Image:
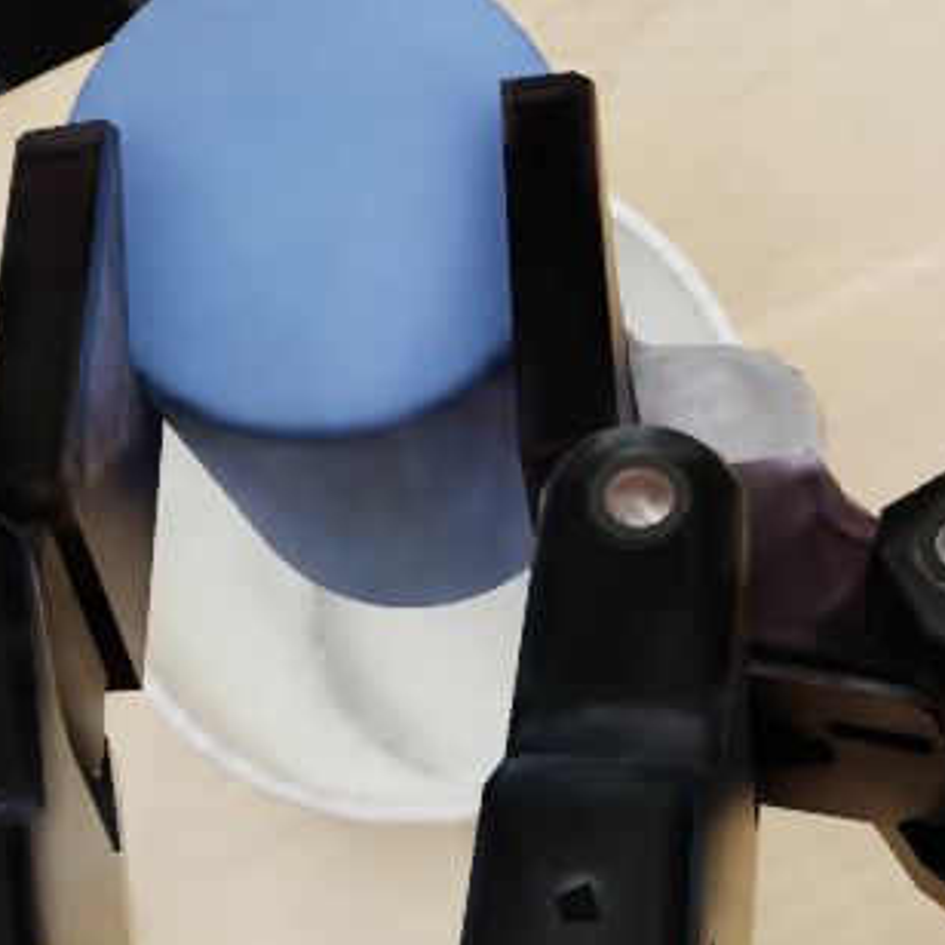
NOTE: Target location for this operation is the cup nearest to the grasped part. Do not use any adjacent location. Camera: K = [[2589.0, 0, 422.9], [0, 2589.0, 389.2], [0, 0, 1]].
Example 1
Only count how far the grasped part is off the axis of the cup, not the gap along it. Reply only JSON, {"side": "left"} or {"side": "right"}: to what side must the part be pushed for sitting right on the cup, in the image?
{"side": "left"}
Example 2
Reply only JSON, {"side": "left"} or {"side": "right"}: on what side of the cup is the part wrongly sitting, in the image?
{"side": "right"}
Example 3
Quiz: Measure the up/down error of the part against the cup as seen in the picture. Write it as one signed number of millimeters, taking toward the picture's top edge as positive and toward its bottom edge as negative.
-2 mm
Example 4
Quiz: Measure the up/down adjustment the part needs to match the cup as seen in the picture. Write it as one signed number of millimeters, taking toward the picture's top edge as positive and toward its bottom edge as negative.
+2 mm
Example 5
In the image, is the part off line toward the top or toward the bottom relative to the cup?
Toward the bottom
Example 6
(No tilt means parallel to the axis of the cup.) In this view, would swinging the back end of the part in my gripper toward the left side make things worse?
No
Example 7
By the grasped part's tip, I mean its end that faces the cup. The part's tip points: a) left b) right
a
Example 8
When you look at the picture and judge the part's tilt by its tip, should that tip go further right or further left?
The tip should go further right.
